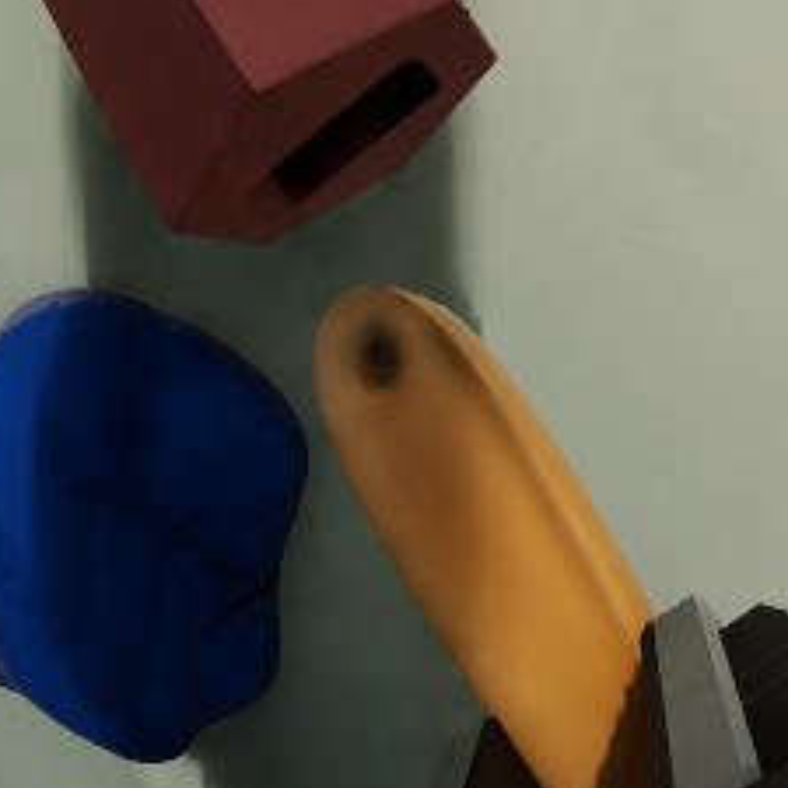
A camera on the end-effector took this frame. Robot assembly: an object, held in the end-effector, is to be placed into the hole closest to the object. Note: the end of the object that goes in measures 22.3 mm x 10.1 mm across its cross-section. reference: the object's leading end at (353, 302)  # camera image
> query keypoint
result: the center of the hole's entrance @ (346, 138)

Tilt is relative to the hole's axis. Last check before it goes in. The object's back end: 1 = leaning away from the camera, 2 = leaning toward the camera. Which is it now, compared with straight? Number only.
2
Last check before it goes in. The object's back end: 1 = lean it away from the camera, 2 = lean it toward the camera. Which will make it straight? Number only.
1
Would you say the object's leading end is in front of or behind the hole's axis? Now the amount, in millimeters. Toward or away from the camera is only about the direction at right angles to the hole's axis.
1.4 mm behind
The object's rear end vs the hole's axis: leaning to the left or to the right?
Left
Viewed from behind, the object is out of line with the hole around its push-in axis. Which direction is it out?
Counterclockwise
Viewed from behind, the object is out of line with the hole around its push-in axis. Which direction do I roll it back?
Clockwise
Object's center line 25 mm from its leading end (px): (450, 466)
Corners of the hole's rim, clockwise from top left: (240, 197), (412, 53), (445, 85), (292, 210)
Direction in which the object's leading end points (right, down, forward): [-0.50, -0.74, 0.44]
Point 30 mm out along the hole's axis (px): (479, 323)
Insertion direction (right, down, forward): [-0.58, -0.80, 0.14]
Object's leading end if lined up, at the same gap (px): (425, 249)
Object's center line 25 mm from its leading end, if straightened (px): (467, 464)
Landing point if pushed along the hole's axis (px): (278, 190)
